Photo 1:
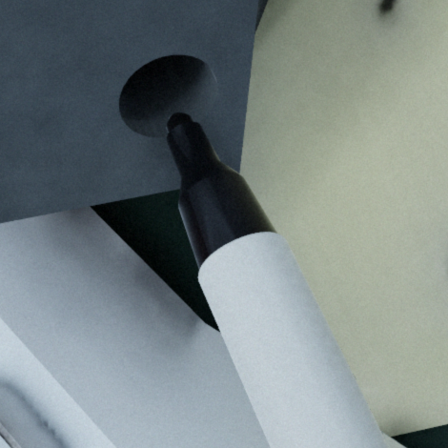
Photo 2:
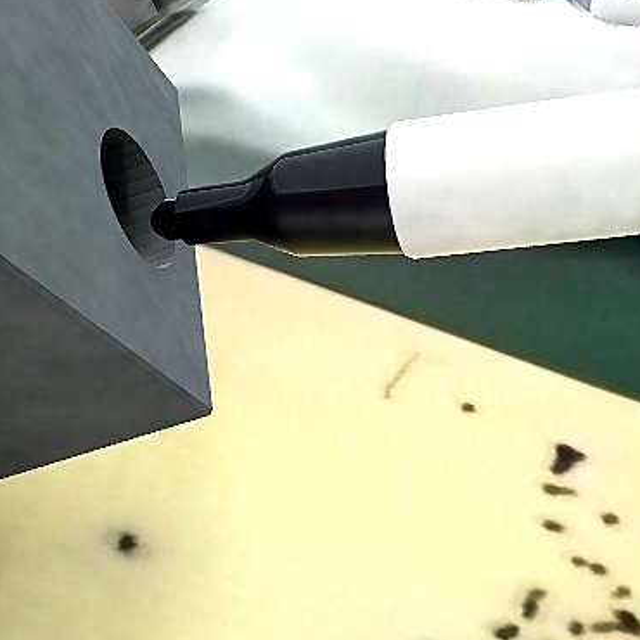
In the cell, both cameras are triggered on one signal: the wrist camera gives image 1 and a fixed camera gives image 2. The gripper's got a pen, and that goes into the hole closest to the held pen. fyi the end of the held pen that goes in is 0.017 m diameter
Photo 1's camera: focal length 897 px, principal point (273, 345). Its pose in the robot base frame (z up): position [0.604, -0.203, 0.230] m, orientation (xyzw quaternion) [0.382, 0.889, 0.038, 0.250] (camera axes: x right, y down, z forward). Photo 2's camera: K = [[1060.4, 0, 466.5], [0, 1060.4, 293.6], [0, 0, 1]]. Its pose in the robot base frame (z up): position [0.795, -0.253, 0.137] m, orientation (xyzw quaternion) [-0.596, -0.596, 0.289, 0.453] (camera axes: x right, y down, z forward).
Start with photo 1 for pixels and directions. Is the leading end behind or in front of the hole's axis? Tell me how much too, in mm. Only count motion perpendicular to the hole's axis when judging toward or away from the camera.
Behind, 3.6 mm
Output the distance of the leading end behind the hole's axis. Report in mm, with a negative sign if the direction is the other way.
3.6
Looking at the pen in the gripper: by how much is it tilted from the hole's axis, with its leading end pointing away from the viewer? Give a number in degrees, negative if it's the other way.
-11
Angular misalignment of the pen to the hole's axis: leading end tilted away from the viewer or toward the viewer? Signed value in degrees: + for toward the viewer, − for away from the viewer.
11
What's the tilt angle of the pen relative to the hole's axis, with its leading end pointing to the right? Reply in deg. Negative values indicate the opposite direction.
0
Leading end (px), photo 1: (175, 115)
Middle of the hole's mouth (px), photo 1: (169, 98)
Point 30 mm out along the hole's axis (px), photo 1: (222, 215)
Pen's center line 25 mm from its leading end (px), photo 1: (225, 224)
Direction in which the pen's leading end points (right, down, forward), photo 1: [-0.39, -0.86, 0.33]
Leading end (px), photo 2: (152, 222)
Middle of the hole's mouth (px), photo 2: (139, 198)
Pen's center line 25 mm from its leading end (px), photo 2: (341, 198)
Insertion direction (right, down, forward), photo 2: [-0.95, 0.30, 0.11]
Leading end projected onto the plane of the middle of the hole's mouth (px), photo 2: (145, 224)
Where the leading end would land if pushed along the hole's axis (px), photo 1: (173, 111)
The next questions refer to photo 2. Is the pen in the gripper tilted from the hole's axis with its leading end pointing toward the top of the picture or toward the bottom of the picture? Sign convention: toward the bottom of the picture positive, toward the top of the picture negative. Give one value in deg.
-10
